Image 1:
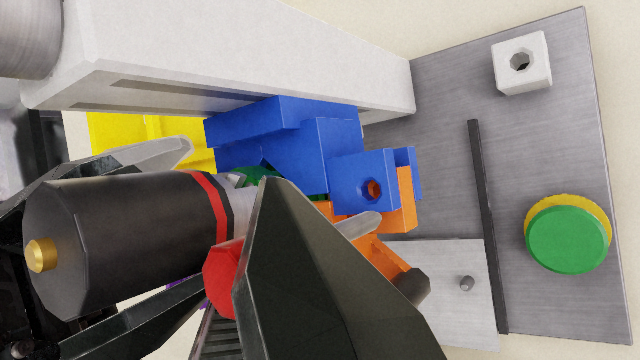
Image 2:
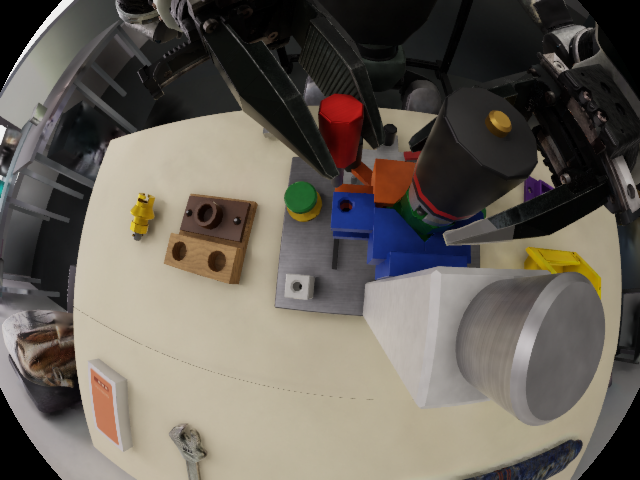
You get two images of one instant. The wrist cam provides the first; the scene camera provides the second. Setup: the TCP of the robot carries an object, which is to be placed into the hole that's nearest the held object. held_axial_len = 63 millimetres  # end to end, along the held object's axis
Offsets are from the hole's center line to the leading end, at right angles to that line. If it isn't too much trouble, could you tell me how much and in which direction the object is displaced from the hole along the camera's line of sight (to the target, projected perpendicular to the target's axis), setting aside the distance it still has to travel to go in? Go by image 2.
9.0 mm away from the camera
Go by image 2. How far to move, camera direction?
9.0 mm toward the camera.
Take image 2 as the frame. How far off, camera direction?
9.0 mm too far from the camera.
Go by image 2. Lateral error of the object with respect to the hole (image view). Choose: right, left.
Left
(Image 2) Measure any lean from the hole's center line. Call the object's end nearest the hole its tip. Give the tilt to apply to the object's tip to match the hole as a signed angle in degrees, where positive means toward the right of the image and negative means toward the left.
+4.4°
